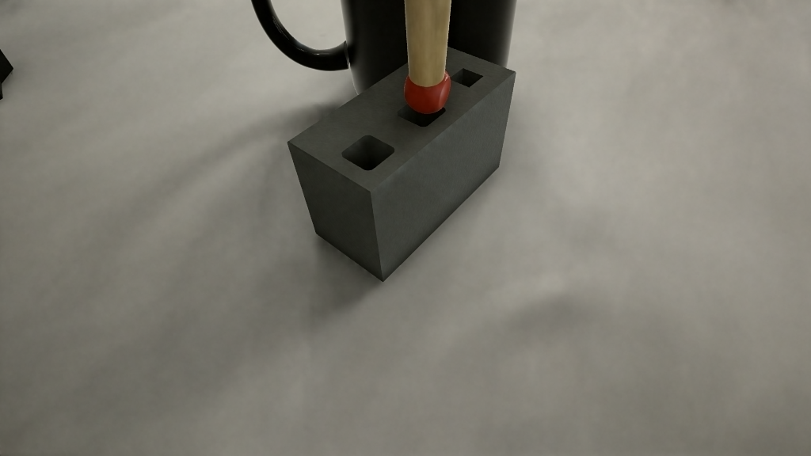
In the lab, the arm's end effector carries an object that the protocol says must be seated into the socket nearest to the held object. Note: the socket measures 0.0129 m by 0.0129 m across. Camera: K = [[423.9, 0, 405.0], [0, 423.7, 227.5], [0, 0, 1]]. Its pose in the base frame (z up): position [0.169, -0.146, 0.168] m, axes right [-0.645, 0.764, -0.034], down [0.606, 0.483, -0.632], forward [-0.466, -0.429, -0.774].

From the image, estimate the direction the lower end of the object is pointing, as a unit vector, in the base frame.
[-0.12, -0.10, -0.99]
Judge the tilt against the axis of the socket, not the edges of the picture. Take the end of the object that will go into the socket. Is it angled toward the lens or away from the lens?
Away from the lens
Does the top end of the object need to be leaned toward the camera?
No
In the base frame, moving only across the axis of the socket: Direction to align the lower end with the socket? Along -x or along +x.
+x
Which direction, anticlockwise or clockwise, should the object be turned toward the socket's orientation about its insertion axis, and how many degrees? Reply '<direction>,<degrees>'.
clockwise,14
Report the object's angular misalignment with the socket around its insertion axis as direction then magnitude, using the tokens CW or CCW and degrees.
CCW 14
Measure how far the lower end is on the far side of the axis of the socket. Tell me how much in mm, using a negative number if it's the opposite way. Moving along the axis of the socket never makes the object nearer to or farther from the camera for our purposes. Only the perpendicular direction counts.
0.6
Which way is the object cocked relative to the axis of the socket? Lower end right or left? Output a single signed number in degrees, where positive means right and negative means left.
0
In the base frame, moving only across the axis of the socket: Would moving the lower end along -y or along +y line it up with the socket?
-y
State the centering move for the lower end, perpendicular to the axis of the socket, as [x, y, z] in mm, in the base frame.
[1.7, -1.1, 0.0]
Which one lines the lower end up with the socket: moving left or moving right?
left
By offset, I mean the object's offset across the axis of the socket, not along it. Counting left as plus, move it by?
1.9 mm
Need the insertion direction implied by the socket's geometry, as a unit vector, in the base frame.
[0.00, 0.00, -1.00]
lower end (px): (427, 104)
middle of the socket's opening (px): (421, 111)
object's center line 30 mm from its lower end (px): (428, 19)
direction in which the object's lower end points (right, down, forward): [0.03, 0.51, 0.86]
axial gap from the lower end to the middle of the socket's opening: 2.4 mm
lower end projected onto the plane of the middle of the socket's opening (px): (427, 110)
